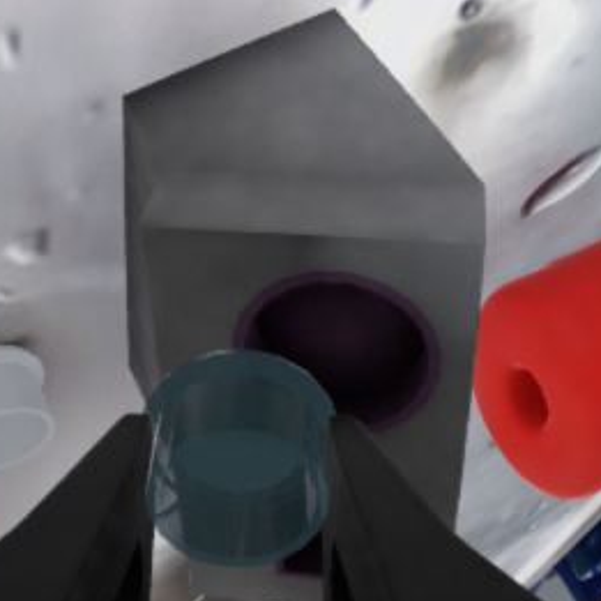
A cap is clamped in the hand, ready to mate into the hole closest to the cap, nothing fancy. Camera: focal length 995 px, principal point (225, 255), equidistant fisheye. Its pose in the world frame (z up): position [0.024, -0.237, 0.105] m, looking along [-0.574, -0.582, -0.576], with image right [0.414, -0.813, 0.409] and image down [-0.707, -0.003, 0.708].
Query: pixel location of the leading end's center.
(239, 429)
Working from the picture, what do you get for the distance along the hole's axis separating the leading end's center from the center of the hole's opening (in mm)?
17.3 mm
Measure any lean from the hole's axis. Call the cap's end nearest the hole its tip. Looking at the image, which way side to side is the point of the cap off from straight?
Left
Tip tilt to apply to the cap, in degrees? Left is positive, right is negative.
-9°
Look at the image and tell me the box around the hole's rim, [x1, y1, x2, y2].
[244, 282, 428, 427]
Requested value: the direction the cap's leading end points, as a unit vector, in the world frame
[-0.19, -0.55, -0.82]
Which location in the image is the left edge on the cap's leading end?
(141, 413)
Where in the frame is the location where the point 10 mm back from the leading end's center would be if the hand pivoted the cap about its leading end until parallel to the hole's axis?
(221, 491)
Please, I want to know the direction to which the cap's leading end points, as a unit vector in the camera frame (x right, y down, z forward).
[0.03, -0.45, 0.89]
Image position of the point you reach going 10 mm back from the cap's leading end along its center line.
(237, 484)
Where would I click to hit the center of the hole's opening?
(335, 359)
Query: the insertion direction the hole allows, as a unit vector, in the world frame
[0.00, -0.64, -0.77]
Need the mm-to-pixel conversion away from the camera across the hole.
6.0
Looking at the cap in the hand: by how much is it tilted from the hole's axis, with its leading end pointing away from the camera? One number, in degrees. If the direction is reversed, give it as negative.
9
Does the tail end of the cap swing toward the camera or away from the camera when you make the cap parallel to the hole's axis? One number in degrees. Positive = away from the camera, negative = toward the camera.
9
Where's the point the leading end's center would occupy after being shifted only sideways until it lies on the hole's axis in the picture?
(316, 451)
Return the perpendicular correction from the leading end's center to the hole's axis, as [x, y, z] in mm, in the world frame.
[2.2, -6.9, 5.8]
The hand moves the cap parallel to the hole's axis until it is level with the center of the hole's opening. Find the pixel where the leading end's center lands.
(266, 338)
